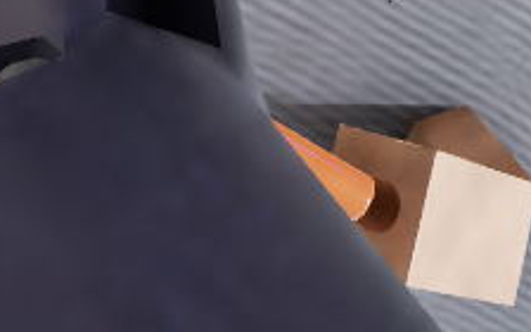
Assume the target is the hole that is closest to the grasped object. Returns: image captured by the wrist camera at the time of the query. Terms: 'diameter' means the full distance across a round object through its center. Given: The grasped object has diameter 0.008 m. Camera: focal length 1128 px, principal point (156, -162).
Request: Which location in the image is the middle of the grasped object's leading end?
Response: (360, 198)
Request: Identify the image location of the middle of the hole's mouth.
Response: (376, 205)
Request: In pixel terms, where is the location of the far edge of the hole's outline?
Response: (354, 199)
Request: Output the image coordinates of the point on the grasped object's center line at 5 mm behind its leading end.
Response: (336, 184)
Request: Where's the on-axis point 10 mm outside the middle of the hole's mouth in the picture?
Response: (344, 197)
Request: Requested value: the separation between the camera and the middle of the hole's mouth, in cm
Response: 21.3 cm
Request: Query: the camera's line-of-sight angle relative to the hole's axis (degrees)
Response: 32.9 degrees
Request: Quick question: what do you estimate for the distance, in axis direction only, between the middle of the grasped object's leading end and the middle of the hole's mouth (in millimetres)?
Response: 8.2 mm
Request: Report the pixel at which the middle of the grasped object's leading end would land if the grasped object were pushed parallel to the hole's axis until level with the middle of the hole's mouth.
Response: (386, 205)
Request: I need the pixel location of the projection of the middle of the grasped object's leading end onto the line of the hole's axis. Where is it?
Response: (350, 198)
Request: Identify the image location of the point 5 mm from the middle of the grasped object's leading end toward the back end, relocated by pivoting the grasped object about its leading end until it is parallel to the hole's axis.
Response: (343, 194)
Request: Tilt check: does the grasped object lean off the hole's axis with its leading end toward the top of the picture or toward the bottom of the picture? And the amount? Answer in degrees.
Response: down, 13.7 degrees
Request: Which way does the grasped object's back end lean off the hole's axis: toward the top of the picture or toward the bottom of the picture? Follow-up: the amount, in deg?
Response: up, 13.7 degrees
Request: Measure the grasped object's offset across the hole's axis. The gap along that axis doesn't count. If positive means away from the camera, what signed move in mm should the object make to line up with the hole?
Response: +1.9 mm
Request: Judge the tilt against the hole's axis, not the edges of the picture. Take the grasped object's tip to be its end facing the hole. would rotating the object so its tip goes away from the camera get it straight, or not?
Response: yes
